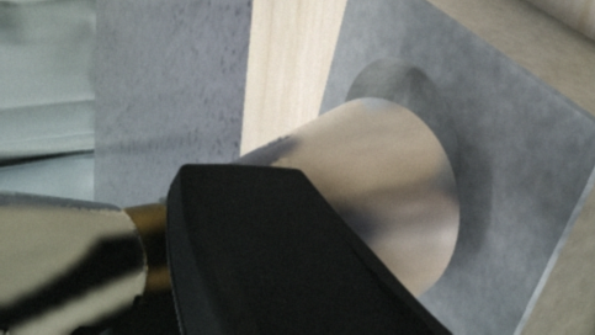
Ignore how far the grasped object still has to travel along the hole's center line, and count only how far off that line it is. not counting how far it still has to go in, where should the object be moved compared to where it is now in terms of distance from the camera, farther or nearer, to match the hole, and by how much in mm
farther, 10.7 mm
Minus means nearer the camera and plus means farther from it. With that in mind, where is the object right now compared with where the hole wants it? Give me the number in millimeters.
-10.7 mm
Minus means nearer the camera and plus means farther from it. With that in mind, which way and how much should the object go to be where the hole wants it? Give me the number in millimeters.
+10.7 mm
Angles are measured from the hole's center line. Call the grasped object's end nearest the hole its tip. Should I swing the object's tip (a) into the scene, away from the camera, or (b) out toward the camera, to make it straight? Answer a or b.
b
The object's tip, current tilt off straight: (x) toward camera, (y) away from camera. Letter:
y
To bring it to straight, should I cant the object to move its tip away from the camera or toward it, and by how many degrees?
Tip toward the camera, 14°
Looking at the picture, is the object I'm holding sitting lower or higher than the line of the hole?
lower
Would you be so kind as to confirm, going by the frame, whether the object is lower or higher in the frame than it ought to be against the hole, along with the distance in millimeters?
Lower, 9.4 mm
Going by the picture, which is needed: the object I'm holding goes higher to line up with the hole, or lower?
higher
